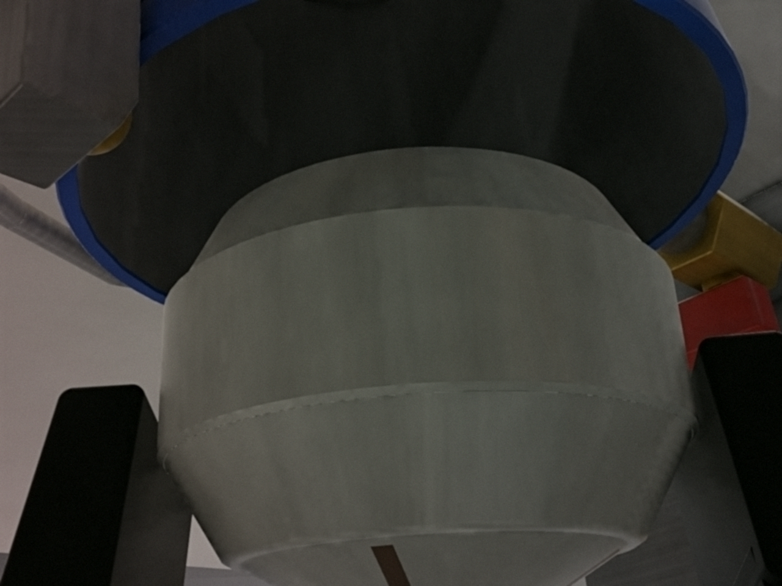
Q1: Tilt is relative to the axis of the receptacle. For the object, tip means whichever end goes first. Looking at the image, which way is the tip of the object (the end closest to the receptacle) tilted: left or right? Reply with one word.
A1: right
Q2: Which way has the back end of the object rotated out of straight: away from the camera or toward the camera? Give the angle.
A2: Away from the camera, 4.2°
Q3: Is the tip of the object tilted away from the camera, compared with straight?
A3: No
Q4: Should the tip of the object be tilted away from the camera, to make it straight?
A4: Yes
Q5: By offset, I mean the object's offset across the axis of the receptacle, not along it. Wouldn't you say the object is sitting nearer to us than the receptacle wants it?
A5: Yes
